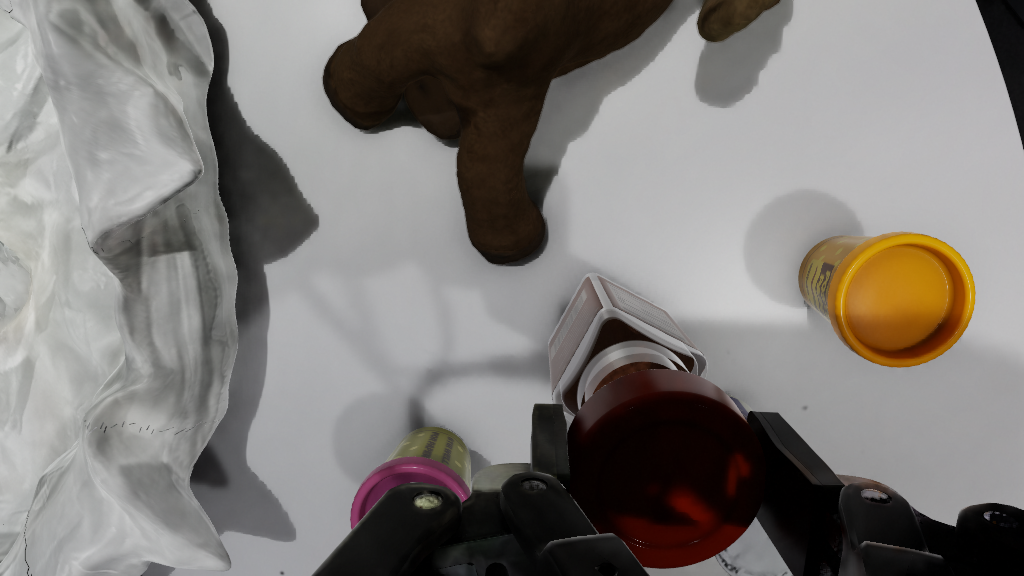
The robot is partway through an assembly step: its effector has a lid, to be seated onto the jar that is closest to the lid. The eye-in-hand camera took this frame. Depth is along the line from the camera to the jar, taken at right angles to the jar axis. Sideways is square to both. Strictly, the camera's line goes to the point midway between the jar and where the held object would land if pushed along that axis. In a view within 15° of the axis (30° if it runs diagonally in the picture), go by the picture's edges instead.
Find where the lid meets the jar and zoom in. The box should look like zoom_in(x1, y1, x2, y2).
zoom_in(500, 196, 880, 576)
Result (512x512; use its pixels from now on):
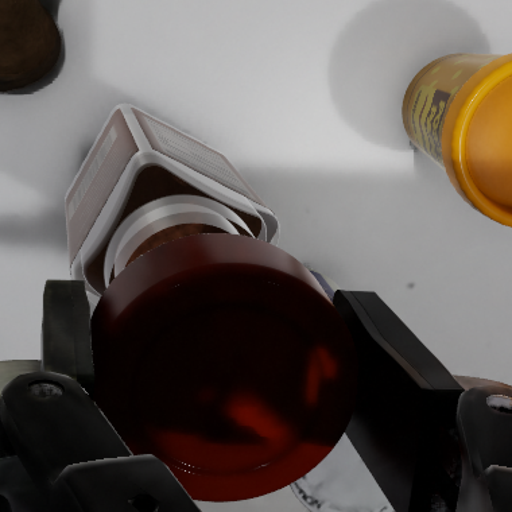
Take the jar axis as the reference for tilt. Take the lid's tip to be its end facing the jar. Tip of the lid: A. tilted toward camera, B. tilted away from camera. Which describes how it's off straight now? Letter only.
A
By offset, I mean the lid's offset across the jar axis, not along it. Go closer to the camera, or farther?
Farther.
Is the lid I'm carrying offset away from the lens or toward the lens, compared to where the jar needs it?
It's offset toward the lens.
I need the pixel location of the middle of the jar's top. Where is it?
x=191, y=292
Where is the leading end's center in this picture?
x=210, y=348
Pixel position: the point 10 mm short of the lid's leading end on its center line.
x=221, y=378
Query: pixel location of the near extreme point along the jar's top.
x=160, y=217
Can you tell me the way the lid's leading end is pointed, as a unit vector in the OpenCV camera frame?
[0.01, -0.26, 0.96]
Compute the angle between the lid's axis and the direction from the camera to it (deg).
31°
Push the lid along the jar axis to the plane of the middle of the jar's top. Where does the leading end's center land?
x=173, y=258
